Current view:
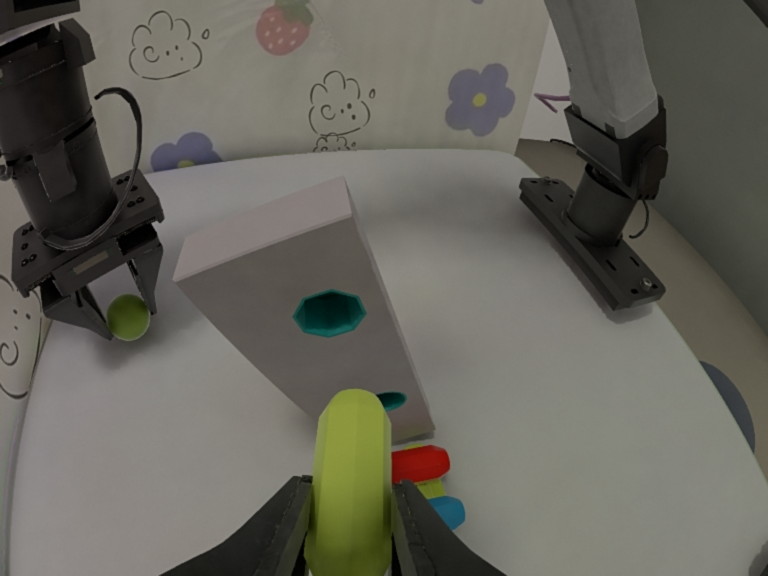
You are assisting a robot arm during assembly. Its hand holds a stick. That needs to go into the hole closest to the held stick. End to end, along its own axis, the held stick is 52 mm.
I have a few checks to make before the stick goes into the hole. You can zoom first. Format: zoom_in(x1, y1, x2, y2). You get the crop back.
zoom_in(150, 146, 580, 576)
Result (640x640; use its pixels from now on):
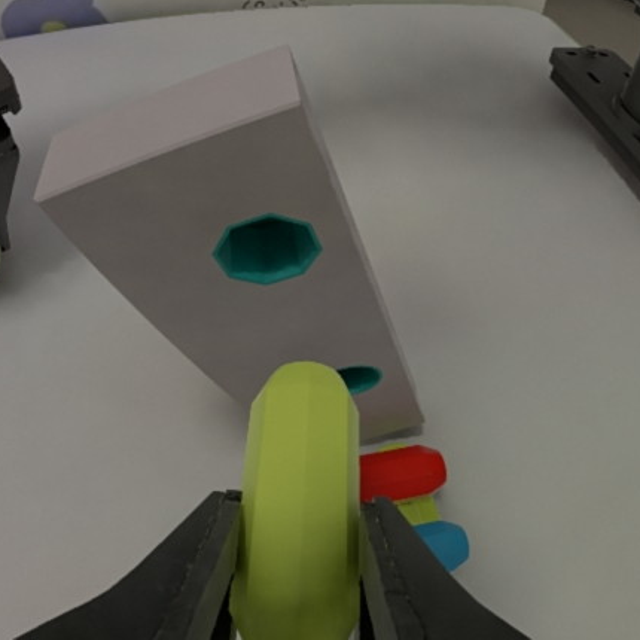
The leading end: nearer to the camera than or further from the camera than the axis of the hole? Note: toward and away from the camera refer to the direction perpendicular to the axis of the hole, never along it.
Further
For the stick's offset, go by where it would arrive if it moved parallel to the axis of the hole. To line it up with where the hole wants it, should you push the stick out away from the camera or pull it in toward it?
Pull in
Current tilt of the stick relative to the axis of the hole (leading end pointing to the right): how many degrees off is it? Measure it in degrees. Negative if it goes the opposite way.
+11.1
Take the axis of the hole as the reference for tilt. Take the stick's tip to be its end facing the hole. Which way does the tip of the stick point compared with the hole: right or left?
Right
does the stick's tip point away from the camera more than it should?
yes
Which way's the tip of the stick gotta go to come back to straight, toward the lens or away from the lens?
Toward
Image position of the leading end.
(307, 378)
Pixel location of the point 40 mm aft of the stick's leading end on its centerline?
(295, 583)
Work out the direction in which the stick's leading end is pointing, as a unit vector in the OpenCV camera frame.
[0.01, -0.64, 0.77]
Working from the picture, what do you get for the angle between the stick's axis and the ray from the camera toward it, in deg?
57.5°
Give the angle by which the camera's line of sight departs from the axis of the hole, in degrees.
50.2°
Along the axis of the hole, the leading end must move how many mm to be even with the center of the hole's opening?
24 mm
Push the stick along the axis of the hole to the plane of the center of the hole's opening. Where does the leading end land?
(291, 280)
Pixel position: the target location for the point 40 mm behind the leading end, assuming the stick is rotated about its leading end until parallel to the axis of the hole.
(345, 584)
